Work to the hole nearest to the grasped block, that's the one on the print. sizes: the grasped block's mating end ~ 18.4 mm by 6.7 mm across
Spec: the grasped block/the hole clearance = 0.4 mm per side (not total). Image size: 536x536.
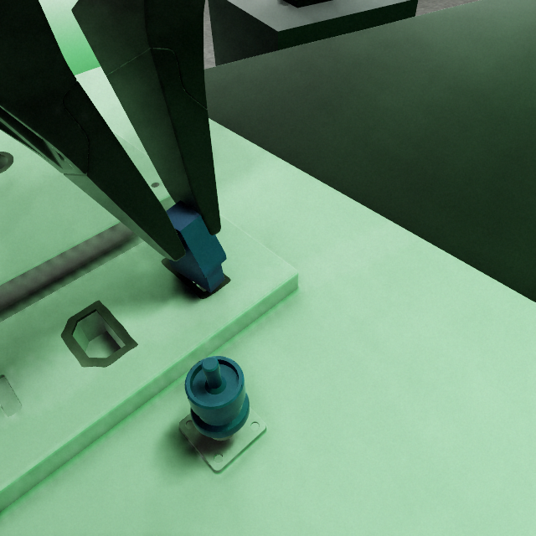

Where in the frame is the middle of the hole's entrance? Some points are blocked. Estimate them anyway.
[195, 270]
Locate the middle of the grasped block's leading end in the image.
[197, 273]
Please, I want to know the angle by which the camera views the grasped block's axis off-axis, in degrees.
42
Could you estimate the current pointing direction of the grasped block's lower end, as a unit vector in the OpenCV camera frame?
[0.08, 0.65, 0.76]
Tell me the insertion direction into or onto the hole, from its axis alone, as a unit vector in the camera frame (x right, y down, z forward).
[0.03, 0.69, 0.73]
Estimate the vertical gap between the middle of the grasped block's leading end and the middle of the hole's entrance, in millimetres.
2
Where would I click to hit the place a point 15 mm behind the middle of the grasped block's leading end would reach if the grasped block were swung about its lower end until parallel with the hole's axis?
[190, 240]
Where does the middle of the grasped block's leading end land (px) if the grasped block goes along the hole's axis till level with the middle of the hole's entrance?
[198, 277]
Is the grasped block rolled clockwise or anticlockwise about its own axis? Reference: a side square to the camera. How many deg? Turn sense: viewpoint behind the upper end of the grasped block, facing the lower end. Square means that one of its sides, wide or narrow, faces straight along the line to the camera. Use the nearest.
32° anticlockwise
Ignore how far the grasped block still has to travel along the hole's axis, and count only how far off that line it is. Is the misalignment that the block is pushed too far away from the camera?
No
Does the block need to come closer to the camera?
No.
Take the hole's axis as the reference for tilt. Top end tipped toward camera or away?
toward
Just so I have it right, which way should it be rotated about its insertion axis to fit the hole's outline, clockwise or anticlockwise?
Clockwise
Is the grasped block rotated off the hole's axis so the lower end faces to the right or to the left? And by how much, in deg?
3° right
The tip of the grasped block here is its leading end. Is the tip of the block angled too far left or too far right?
Too far right
